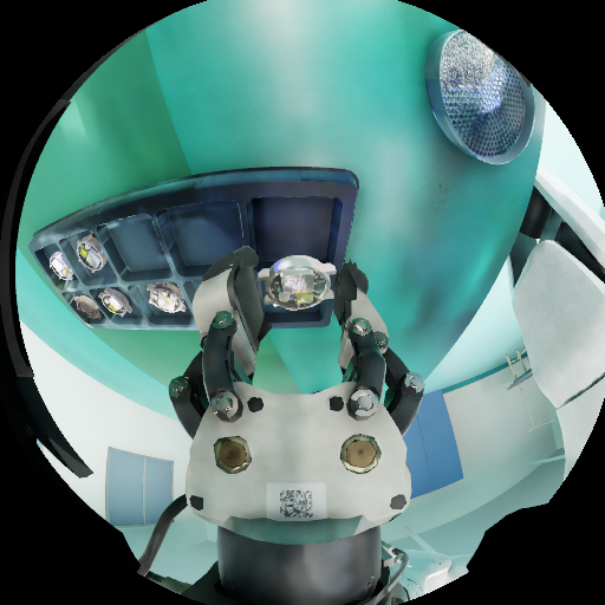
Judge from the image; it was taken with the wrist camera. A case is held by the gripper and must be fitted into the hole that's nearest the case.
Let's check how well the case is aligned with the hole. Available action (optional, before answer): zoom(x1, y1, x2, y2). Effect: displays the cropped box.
zoom(180, 150, 370, 340)
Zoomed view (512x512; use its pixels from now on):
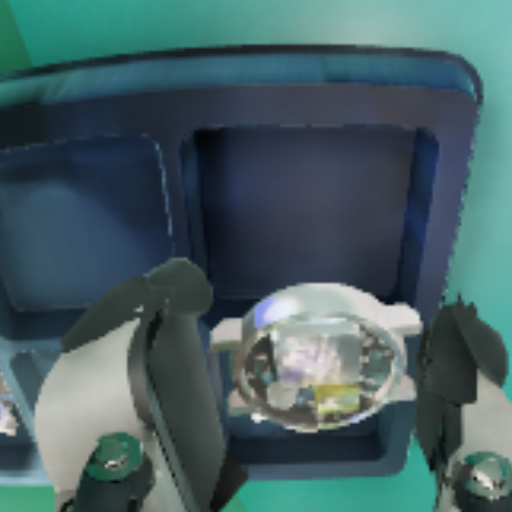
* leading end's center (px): (316, 344)
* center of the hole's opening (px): (308, 237)
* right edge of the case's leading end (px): (398, 337)
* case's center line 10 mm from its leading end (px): (319, 377)
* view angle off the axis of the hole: 31.9°
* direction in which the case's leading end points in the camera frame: [-0.07, -0.76, 0.65]
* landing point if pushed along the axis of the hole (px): (308, 252)
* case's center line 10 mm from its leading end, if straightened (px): (319, 376)
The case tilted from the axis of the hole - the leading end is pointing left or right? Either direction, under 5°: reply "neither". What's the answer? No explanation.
neither
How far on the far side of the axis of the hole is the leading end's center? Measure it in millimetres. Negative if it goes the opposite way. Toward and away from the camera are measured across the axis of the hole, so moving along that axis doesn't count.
5
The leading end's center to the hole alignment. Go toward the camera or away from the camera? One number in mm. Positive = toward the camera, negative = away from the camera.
5
